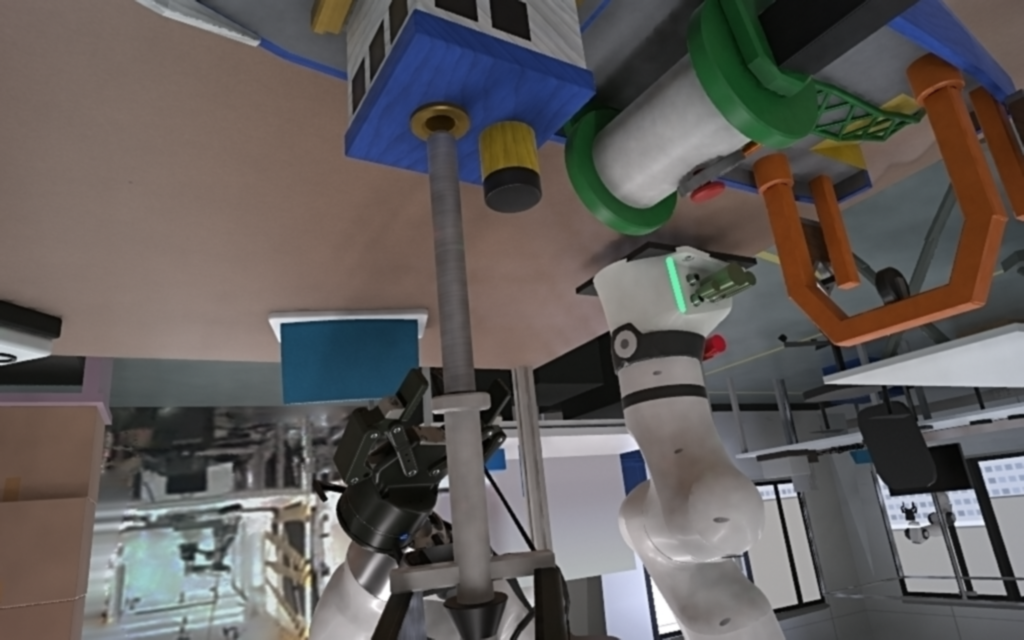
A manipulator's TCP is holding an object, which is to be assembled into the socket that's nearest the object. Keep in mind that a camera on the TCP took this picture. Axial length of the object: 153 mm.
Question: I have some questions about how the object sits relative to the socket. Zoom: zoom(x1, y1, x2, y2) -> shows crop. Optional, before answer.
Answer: zoom(340, 60, 500, 220)
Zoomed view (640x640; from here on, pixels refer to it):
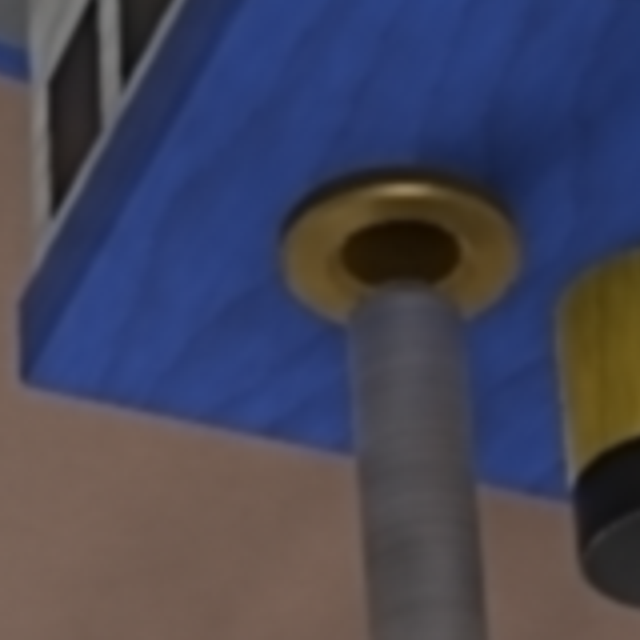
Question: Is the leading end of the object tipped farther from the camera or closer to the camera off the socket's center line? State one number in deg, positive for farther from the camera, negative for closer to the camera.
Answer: -7.5
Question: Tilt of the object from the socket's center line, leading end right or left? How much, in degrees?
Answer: 0.1° left
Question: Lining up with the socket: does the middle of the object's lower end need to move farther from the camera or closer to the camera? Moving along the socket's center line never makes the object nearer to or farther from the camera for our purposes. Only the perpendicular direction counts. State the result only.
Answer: Farther
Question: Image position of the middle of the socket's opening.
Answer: (402, 266)
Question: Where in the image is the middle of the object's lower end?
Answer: (402, 294)
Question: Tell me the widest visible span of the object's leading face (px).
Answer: 108
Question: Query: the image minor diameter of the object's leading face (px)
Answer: 51
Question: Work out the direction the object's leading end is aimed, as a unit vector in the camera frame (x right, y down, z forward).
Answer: [-0.09, -0.98, 0.18]
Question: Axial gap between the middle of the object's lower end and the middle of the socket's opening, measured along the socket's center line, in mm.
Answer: 4.5 mm
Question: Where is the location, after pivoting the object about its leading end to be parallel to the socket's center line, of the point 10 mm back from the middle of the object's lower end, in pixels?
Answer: (412, 421)
